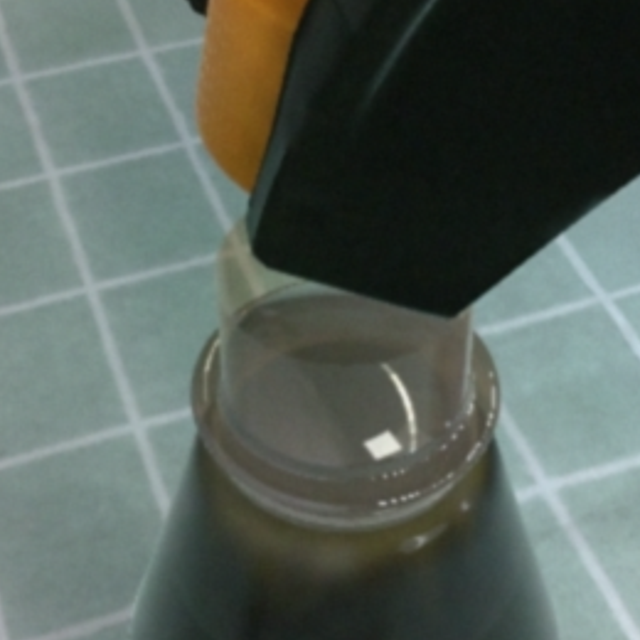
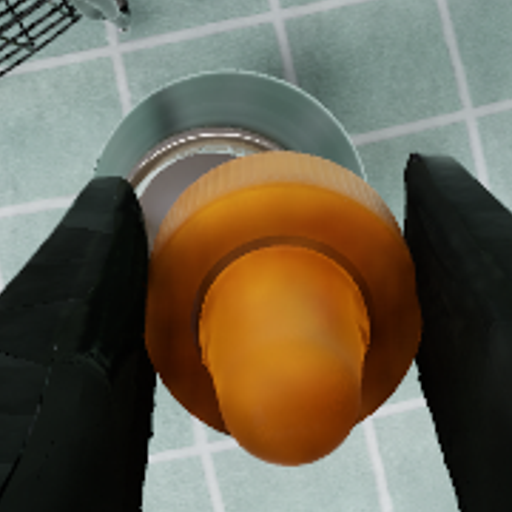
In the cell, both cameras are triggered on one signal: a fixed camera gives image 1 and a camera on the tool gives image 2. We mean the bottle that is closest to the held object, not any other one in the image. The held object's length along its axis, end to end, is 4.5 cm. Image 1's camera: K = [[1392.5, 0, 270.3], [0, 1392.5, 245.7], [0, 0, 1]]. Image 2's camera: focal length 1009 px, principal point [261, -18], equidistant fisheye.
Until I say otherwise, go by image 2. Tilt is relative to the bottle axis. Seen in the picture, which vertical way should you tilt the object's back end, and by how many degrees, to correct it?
Up, 8°
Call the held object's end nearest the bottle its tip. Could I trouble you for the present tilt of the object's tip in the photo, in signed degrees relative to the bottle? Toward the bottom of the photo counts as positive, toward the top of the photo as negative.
-8°
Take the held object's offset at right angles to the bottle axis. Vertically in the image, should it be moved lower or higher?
Higher
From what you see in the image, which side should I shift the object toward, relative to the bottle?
The left
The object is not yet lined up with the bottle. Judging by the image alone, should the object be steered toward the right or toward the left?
Toward the left
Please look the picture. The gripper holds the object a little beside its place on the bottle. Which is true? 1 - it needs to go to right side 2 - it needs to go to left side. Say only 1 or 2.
2
